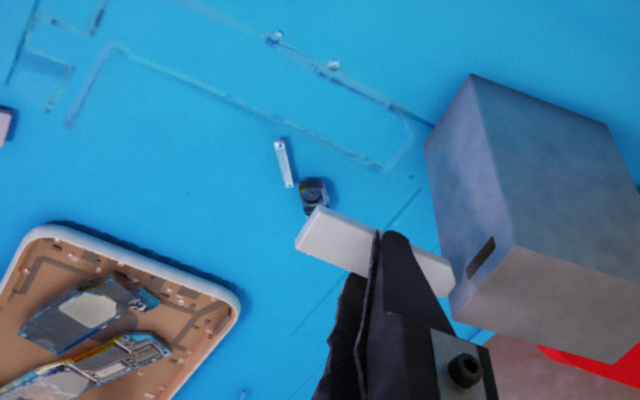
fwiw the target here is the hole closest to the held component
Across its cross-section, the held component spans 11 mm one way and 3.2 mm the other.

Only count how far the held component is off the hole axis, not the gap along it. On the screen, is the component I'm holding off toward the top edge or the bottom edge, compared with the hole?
bottom
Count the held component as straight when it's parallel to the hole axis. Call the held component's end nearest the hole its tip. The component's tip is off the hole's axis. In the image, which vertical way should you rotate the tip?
Up
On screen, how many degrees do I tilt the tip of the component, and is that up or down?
6°, up
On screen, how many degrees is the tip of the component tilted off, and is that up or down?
6°, down
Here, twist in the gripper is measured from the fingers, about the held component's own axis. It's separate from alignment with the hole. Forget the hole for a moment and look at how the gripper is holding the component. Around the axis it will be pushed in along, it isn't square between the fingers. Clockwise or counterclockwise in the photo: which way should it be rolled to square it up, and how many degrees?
clockwise, 12 degrees
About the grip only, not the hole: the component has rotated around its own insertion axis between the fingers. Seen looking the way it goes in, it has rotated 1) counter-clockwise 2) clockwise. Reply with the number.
1
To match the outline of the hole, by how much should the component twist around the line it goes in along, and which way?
Clockwise, 12°.
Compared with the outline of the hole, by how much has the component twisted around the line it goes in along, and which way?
Anticlockwise, 12°.
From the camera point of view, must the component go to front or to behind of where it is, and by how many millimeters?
To front, 7.0 mm
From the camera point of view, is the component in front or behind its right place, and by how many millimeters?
Behind, 7.0 mm
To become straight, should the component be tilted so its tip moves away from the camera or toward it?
It should be tilted so its tip moves toward the camera.
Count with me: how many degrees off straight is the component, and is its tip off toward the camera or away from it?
4 degrees, away from the camera.
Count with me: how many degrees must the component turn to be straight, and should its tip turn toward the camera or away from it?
4 degrees, toward the camera.
